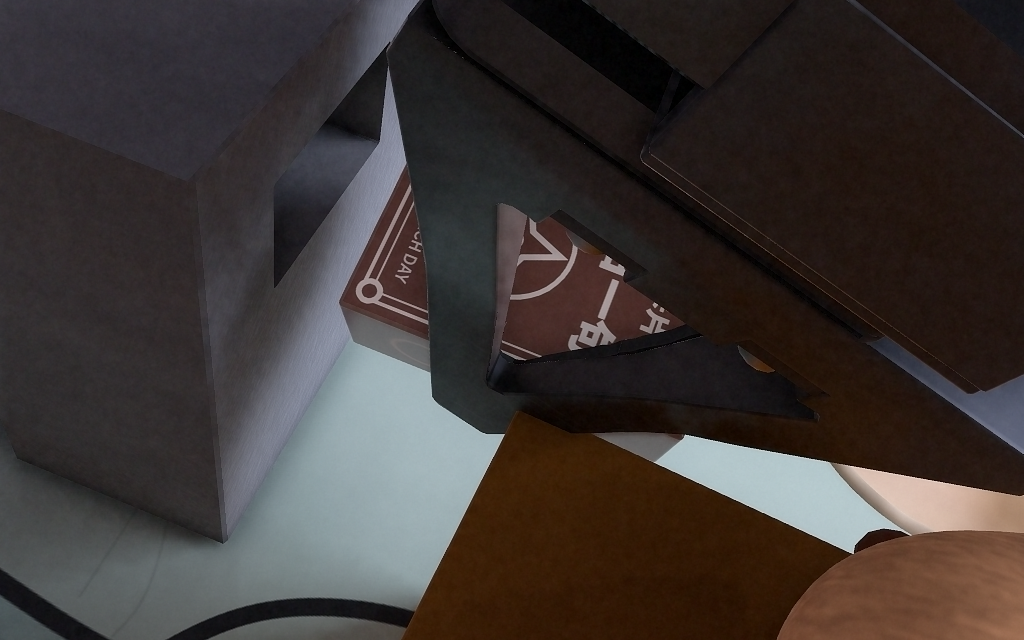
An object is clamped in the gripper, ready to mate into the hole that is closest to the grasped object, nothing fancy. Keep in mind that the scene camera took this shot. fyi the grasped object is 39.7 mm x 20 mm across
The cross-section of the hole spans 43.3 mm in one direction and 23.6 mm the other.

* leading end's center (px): (395, 218)
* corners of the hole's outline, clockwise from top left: (391, 39), (379, 142), (273, 289), (273, 185)
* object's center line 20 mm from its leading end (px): (507, 262)
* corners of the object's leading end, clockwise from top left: (441, 90), (443, 150), (351, 342), (336, 302)
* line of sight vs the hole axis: 73°
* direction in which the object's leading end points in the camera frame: [-0.93, -0.37, 0.07]
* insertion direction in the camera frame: [-0.93, -0.36, 0.06]
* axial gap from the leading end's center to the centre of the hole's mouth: 15 mm
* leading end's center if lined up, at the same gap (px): (412, 190)
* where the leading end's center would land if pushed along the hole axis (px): (314, 187)
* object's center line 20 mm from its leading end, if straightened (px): (507, 262)

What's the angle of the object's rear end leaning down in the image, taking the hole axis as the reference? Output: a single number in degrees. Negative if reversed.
0

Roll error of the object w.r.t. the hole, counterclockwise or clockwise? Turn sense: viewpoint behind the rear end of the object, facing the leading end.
counterclockwise

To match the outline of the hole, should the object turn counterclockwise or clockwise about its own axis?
clockwise

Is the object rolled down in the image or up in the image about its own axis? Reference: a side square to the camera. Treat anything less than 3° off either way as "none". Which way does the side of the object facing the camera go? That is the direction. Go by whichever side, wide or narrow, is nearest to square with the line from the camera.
up

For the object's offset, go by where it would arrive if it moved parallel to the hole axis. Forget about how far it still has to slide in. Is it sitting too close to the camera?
Yes

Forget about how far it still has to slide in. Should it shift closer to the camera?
No

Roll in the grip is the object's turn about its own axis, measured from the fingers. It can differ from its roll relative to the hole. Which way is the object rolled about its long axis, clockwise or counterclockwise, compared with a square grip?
counterclockwise
